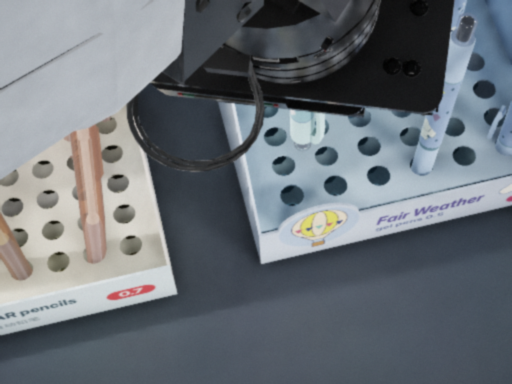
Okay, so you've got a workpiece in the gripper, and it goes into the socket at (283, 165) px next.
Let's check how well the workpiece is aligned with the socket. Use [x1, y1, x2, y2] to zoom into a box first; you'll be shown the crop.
[230, 100, 350, 220]
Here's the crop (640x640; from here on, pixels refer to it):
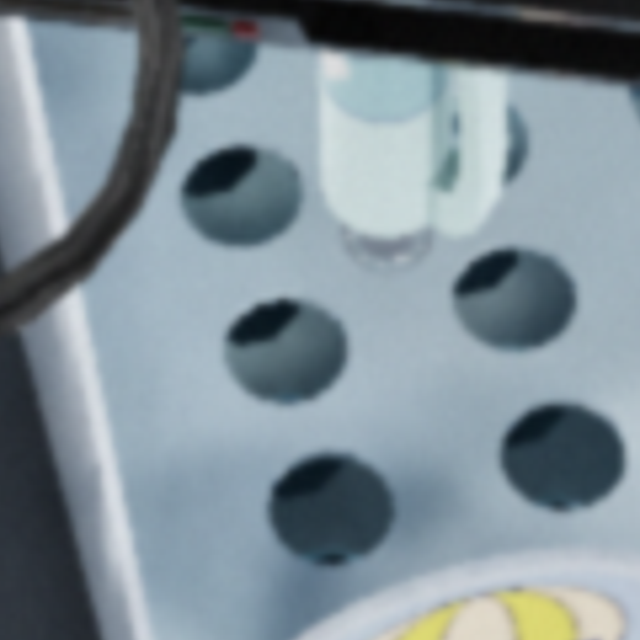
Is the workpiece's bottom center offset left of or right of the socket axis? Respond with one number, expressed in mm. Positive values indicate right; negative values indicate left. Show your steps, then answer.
Bottom at (388, 237), socket at (285, 348)
Gap along the axis ≈ 21.9 mm
Pushed straight in, it lands at (390, 349)
Its miss has a component of 104.4 px right
Scale that way ≈ 10.73 px/mm
Offset = 104.4 / 10.73 = 9.7 mm
Final answer: 9.7
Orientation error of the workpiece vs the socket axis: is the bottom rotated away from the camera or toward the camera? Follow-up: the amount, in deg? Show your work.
Bottom at (388, 237)
30 mm back along its center line: (385, 97)
If it were straight, that would be at (384, 69)
The difference has a component of 27.3 px toward the camera
At about 10.17 px/mm, that's 27.3 / 10.17 = 2.7 mm
Its back end leans asin(2.7 / 30) = 5° that way, so its bottom points away from the camera
Final answer: 5° away
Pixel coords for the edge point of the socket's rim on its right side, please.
(348, 346)
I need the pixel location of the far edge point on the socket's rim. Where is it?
(283, 293)
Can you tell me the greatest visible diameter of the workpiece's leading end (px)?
93
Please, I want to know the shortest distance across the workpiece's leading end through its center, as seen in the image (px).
83
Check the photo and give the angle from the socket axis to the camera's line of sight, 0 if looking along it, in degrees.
28
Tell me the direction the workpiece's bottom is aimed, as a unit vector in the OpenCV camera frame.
[0.05, 0.36, 0.93]
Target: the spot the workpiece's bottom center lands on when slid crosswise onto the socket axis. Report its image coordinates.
(279, 236)
